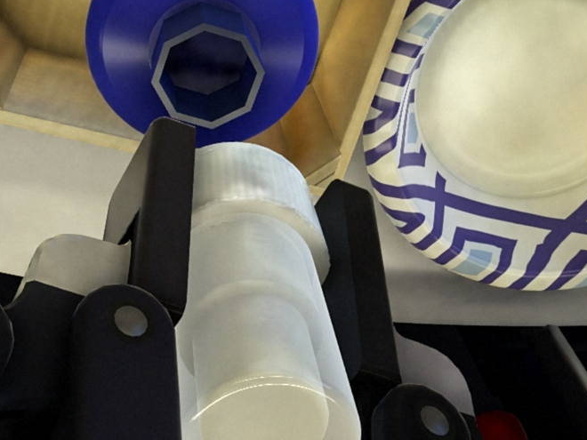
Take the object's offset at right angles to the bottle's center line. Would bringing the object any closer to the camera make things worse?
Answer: No
